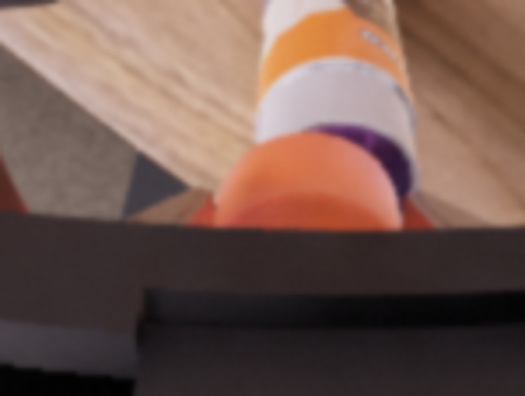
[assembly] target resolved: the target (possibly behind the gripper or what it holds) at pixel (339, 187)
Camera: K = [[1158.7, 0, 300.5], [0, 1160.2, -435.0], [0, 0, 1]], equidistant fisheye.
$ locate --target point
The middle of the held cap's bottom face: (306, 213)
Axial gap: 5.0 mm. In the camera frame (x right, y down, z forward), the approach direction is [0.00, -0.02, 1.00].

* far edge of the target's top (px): (341, 250)
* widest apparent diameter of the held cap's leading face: 182 px
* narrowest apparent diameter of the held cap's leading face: 157 px
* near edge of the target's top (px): (337, 119)
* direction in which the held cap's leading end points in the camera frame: [0.00, 0.15, 0.99]
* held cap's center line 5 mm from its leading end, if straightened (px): (307, 231)
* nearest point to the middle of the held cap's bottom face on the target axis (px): (340, 204)
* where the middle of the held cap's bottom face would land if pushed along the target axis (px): (306, 196)
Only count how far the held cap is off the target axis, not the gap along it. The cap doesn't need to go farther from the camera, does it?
No, it doesn't.
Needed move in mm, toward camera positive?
1.4 mm
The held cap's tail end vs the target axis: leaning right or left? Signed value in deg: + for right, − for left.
0.0
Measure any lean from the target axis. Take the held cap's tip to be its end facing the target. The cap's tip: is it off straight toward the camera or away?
Away, by 9.9°.
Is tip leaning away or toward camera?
away
